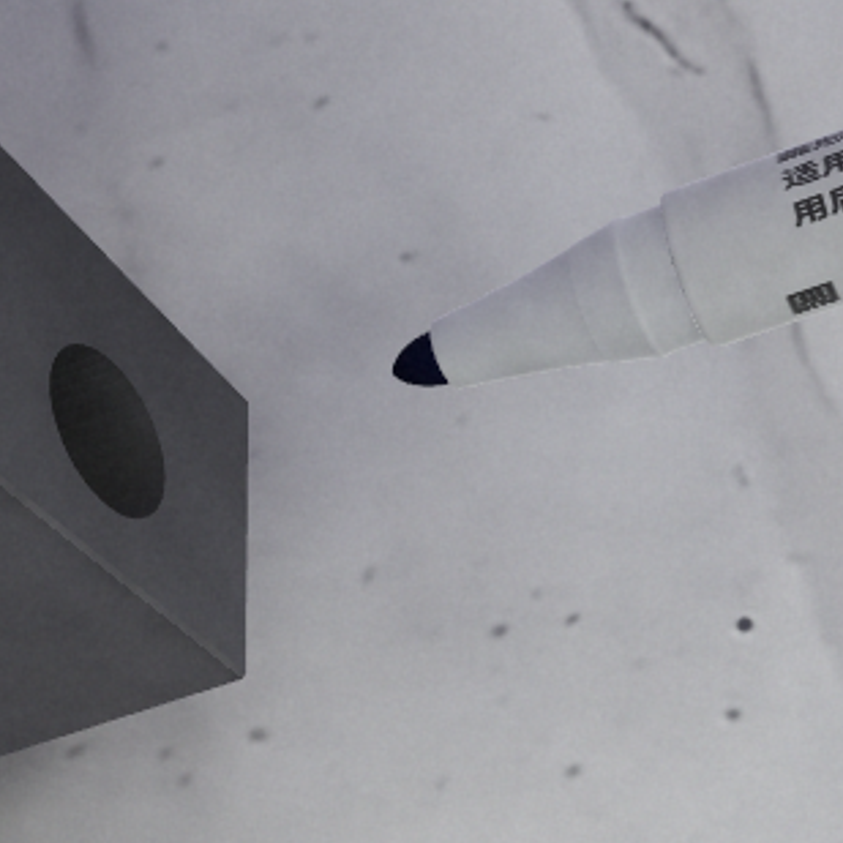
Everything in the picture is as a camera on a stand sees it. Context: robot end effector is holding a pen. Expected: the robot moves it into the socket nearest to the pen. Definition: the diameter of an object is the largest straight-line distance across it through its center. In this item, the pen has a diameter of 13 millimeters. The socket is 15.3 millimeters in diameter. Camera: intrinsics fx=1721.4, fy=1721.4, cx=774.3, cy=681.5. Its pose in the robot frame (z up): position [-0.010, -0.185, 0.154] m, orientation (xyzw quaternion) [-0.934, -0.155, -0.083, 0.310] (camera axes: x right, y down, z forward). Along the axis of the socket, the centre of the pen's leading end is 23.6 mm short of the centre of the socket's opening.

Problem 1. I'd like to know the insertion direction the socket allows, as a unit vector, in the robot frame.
[-0.77, -0.32, -0.55]

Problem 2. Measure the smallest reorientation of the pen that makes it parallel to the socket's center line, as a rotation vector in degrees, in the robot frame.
[0, 0, 0]

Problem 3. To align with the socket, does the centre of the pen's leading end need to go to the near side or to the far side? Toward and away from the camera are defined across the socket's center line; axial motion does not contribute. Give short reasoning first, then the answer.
Leading end at (391, 373), socket at (110, 431)
Gap along the axis ≈ 23.6 mm
Pushed straight in, it lands at (149, 459)
Its miss has a component of 25.4 px to the far side
Scale that way ≈ 5.73 px/mm
Offset = 25.4 / 5.73 = 4.4 mm
So: Near side

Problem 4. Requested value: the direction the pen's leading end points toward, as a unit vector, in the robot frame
[-0.78, -0.32, -0.54]

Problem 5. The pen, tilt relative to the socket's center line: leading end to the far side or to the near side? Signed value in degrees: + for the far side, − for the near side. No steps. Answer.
0
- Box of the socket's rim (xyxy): [49, 344, 165, 518]
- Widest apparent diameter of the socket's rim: 189 px
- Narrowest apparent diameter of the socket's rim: 91 px
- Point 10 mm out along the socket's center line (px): (213, 394)
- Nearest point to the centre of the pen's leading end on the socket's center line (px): (359, 342)
